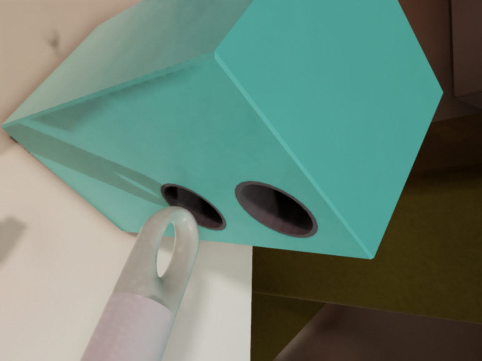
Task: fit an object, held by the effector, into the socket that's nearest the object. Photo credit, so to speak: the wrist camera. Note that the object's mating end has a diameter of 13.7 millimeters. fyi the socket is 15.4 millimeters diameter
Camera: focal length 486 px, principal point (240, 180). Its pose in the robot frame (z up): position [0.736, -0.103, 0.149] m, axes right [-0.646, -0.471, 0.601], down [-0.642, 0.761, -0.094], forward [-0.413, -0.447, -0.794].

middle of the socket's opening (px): (193, 207)
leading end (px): (181, 211)
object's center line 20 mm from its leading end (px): (150, 288)
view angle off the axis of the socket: 69 degrees
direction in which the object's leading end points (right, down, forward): [0.23, -0.74, 0.63]
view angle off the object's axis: 57 degrees
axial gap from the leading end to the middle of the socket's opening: 2 mm
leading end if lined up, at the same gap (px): (188, 214)
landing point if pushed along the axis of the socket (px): (186, 204)
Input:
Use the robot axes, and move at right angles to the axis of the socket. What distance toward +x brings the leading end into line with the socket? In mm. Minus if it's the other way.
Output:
-1
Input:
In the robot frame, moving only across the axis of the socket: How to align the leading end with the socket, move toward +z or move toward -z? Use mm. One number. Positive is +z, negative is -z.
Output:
1
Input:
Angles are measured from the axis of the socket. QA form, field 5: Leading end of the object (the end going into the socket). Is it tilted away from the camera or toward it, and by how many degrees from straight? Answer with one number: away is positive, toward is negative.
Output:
14°
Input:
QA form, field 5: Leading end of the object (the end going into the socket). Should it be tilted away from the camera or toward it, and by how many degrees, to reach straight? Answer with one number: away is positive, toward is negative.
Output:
-14°
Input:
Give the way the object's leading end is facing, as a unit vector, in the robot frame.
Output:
[0.07, -0.96, -0.29]
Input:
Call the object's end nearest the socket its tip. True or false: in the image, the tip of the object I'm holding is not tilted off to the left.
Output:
False
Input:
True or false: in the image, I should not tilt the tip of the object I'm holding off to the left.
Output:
True
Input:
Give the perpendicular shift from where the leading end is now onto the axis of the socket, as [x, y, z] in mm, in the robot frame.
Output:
[-1.4, 0.0, 1.3]
